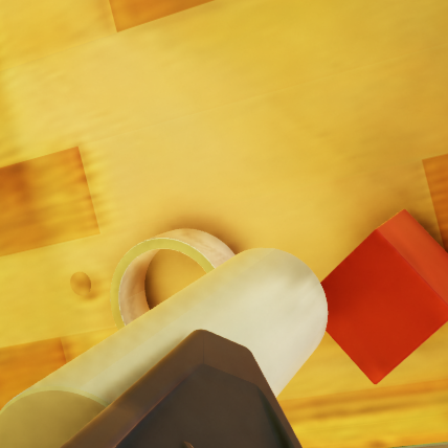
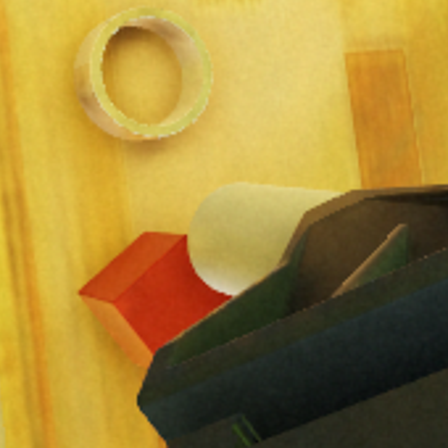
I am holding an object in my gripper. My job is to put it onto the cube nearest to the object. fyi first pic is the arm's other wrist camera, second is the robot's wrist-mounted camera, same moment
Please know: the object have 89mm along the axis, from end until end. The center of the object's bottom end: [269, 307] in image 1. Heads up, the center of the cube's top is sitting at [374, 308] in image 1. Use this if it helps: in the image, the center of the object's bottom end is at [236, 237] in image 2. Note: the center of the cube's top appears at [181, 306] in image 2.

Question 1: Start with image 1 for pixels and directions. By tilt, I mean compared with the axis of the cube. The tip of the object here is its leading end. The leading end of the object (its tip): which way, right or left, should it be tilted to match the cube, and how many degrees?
Right, 4°
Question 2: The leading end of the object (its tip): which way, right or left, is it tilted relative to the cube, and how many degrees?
Left, 4°
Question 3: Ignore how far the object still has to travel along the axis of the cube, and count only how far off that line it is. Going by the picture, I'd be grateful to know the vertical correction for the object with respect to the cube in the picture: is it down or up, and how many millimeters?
Down, 3.8 mm
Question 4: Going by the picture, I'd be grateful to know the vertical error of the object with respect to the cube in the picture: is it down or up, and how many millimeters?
Up, 3.8 mm
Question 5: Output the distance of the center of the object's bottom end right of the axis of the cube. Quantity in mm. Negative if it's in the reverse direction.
-19.8
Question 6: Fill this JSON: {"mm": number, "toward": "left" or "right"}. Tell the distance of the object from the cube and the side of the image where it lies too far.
{"mm": 19.8, "toward": "left"}
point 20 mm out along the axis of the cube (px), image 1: [351, 331]
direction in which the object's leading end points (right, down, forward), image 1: [0.29, -0.11, 0.95]
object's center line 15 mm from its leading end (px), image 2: [264, 243]
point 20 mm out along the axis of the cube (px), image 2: [214, 313]
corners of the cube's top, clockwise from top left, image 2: [111, 303], [187, 232], [244, 309], [174, 382]
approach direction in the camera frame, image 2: [-0.55, 0.11, 0.83]
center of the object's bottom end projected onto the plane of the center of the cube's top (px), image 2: [201, 235]
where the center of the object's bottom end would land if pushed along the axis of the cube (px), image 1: [300, 285]
